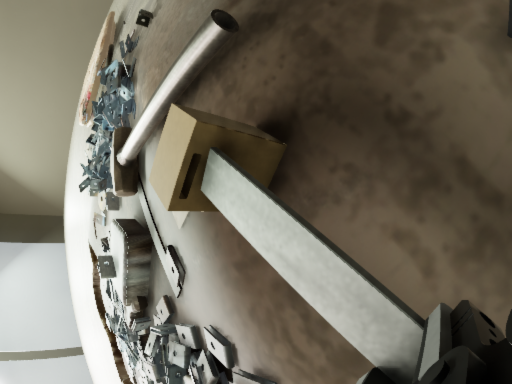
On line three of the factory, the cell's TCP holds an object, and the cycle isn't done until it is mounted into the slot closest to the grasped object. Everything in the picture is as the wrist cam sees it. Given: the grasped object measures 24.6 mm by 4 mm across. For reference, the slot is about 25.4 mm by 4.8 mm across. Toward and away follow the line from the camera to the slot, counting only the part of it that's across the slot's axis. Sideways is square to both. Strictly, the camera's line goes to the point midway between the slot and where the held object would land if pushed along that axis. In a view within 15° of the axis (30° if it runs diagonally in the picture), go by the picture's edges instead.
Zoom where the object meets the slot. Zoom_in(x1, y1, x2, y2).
zoom_in(170, 90, 360, 280)
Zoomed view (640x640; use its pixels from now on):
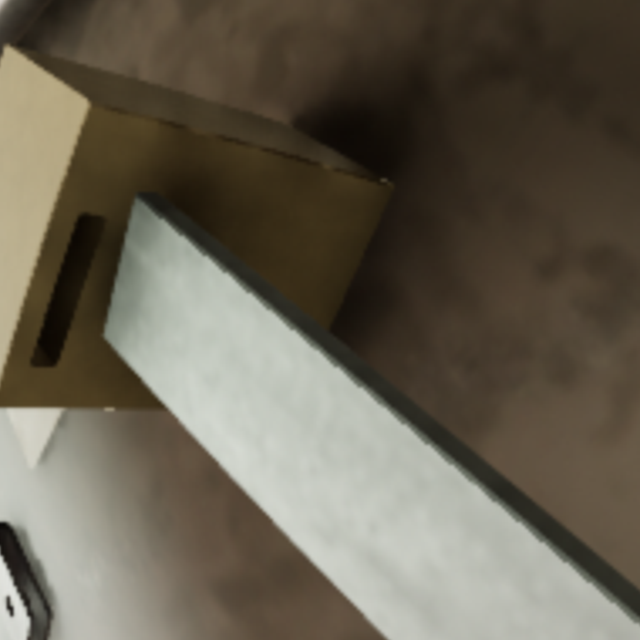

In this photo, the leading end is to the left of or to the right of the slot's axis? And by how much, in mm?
Right, 9 mm

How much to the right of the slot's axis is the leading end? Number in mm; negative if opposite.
9

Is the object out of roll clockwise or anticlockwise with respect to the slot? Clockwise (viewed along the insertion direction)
Anticlockwise

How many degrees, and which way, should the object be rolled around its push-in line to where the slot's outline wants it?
10° clockwise.

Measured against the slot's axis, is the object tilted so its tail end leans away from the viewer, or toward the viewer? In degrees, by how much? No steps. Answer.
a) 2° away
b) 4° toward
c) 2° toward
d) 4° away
d

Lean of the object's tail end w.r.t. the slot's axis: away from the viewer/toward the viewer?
Away
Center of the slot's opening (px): (66,293)
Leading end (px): (128,265)
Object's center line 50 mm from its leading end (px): (348,475)
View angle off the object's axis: 43°
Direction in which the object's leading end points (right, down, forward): [-0.61, -0.53, 0.58]
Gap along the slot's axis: 1 mm
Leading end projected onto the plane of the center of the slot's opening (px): (124,262)
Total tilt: 4°
